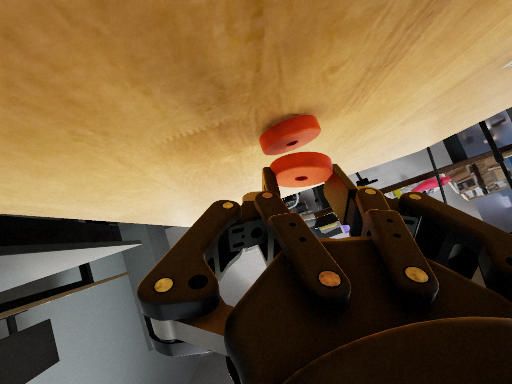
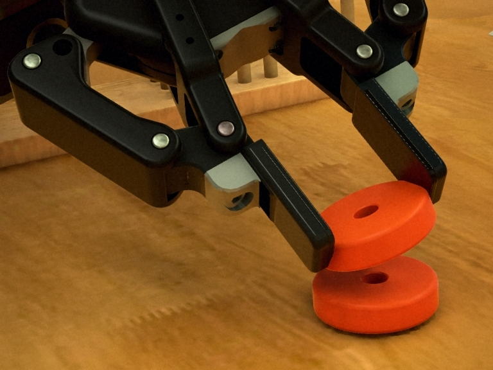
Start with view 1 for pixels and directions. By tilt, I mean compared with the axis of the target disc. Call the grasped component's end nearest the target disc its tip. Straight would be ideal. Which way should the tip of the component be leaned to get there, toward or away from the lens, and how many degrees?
Toward the lens, 13°
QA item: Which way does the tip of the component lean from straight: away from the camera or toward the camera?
The tip leans 13° away from the camera.
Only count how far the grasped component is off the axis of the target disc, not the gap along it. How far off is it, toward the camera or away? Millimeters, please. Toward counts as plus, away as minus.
-1.9 mm
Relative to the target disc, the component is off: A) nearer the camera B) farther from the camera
B
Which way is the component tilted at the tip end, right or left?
Right
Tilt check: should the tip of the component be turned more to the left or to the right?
left
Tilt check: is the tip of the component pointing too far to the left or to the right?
right
